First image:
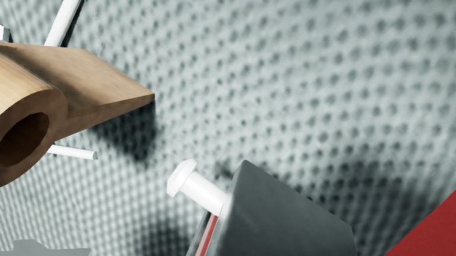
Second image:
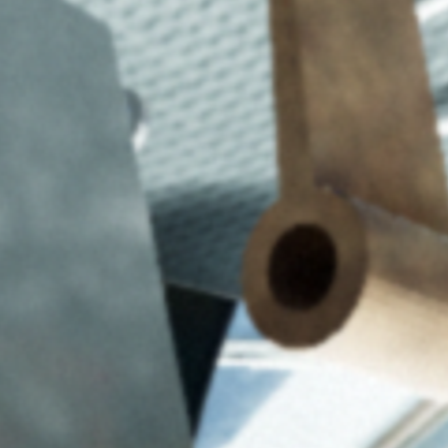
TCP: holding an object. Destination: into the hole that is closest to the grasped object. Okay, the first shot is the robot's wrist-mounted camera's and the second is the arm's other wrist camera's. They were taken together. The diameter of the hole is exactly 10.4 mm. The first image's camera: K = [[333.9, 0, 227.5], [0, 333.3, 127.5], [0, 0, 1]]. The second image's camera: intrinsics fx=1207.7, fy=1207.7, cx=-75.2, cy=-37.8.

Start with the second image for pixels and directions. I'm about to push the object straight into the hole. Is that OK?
No. Tilt the object's back end 2.4 degrees to the far side, pivoting on its leading end. Shift the object 7.7 mm toward the bottom of the picture and 9.3 mm to the near side. Then push it straight in.
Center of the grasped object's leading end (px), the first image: [174, 171]
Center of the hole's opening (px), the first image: [24, 139]
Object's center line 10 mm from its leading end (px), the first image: [218, 202]
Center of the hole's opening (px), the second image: [301, 266]
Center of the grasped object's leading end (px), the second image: [133, 128]
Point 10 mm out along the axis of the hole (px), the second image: [238, 243]
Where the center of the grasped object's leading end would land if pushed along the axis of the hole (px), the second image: [268, 183]
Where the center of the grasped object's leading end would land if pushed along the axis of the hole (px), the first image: [77, 108]
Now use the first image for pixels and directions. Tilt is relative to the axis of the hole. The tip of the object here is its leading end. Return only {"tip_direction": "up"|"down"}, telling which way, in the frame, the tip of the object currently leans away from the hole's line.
{"tip_direction": "up"}
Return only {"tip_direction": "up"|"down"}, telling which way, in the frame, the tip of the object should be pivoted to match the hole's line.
{"tip_direction": "down"}
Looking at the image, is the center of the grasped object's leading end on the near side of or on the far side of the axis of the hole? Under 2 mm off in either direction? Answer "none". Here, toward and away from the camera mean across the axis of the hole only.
Far side
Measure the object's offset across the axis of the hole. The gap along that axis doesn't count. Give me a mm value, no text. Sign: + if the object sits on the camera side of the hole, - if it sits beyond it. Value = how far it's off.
-7.9
